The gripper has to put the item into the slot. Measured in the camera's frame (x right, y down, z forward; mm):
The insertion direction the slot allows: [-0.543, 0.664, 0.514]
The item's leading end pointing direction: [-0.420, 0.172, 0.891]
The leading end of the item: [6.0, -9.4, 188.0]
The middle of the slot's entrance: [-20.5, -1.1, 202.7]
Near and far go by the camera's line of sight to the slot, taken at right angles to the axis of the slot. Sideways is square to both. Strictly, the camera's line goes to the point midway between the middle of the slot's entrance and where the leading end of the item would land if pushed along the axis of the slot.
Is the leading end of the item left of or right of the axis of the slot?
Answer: right
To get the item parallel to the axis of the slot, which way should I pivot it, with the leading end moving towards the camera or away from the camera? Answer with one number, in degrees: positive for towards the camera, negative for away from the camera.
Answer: 35.5
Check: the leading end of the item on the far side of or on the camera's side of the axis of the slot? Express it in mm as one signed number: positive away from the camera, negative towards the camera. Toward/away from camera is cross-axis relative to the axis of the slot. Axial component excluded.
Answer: -1.6
